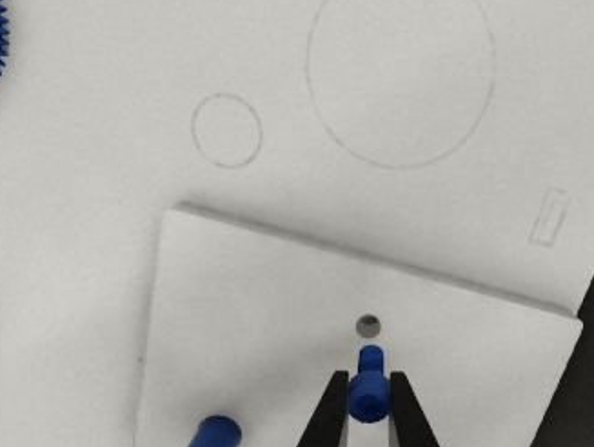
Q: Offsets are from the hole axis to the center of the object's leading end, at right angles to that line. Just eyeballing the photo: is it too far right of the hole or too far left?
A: It's too far right.
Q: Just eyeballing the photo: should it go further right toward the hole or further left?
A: It should go further left.
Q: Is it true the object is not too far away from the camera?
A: No
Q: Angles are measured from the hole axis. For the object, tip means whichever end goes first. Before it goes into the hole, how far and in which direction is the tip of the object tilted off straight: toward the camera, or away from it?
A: 5° toward the camera
